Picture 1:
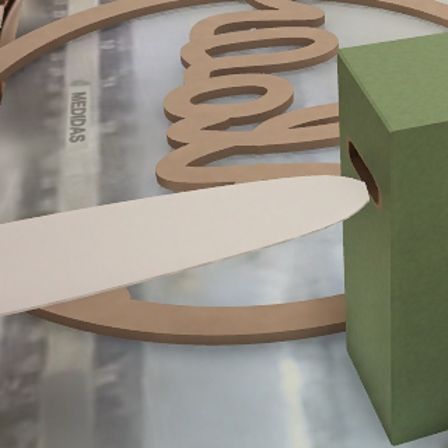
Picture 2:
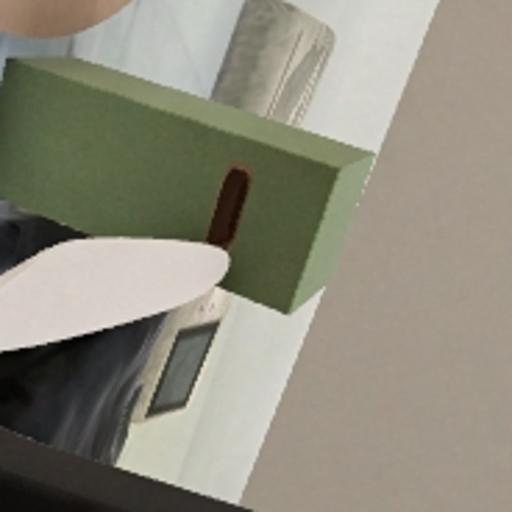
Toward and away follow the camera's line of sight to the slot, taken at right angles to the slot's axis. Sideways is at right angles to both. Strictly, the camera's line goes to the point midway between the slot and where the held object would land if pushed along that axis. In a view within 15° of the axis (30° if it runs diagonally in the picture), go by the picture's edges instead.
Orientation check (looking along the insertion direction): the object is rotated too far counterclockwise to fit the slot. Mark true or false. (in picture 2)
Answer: False
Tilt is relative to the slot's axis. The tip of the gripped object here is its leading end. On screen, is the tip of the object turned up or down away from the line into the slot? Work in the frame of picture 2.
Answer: down
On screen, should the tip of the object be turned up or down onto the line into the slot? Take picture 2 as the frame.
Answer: up
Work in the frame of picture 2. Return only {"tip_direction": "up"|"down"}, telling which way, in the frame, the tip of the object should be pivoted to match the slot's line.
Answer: {"tip_direction": "up"}
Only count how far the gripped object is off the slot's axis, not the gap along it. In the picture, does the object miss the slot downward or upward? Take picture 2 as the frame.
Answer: It misses downward in the picture.
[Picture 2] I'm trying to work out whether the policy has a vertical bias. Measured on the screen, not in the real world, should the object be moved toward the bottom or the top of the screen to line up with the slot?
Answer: Top
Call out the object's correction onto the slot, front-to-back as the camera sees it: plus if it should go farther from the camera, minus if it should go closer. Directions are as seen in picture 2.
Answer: -5.5 mm
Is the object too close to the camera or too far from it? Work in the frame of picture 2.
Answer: Too far
